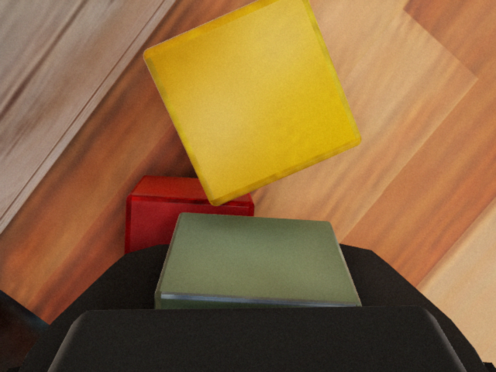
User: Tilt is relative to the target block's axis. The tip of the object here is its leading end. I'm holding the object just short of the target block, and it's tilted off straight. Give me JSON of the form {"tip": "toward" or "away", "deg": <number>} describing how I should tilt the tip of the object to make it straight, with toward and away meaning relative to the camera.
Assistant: {"tip": "away", "deg": 10}
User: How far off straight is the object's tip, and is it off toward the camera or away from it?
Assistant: 10°, toward the camera
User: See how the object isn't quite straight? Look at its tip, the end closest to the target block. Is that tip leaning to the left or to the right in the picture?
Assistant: Right
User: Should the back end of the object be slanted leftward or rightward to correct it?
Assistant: It should be slanted rightward.
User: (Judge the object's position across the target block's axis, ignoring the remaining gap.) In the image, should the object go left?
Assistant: Yes
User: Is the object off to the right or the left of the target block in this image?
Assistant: The right
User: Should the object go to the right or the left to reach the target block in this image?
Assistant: The left
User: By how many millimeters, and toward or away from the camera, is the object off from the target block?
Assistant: 1.6 mm toward the camera.
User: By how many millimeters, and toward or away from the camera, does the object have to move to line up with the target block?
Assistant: 1.6 mm away from the camera.
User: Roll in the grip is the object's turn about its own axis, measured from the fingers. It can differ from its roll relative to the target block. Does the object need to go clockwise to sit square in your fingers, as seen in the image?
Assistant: No
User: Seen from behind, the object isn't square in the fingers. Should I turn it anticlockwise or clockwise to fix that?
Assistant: anticlockwise
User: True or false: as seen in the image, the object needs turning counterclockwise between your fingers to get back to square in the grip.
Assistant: True
